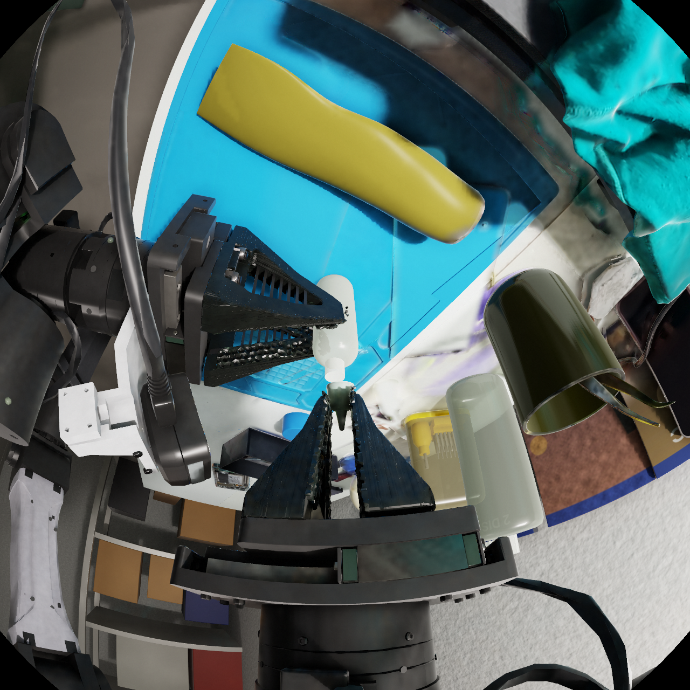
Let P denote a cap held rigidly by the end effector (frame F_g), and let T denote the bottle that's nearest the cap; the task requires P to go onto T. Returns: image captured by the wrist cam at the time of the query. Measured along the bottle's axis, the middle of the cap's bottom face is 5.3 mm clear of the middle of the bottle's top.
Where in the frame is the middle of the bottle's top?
(334, 377)

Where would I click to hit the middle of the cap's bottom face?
(340, 385)

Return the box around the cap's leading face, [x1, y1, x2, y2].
[326, 380, 354, 390]

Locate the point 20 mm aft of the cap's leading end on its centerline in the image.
(341, 422)

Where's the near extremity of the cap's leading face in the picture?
(340, 380)

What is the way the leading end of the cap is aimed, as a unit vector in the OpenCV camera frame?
[-0.04, -0.89, 0.45]

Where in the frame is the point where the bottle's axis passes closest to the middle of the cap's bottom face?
(335, 385)

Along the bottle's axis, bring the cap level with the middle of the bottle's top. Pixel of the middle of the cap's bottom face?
(340, 377)

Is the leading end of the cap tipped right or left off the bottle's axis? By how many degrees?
left, 1°

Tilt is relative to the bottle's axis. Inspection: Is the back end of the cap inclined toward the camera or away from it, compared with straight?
The back end is inclined 14° away from the camera.

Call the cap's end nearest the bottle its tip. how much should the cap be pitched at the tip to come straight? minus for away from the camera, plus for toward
-14°

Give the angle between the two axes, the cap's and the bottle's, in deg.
14°
